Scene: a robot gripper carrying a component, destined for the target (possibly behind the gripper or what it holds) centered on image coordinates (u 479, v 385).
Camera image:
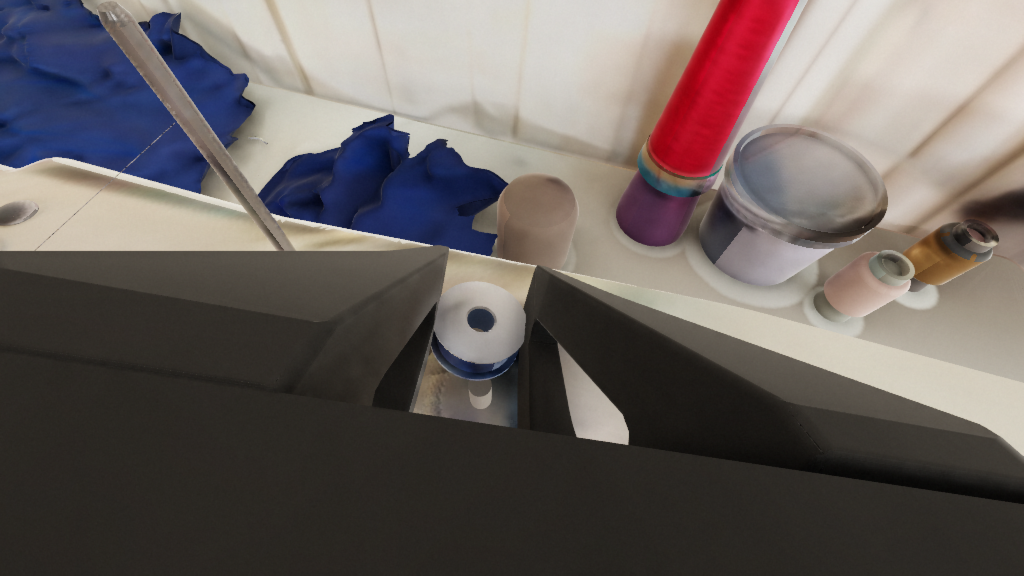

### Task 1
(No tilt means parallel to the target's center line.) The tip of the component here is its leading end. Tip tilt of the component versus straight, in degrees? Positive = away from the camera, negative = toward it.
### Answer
-7°
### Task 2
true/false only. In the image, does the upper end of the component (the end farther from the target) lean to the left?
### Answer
false
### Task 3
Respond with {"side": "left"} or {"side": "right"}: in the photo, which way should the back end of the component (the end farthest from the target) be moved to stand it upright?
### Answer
{"side": "left"}
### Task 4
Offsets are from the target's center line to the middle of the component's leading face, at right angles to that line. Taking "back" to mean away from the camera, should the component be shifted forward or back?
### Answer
forward
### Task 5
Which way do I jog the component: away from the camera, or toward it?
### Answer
toward
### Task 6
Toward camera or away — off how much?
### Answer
9 mm away from the camera.
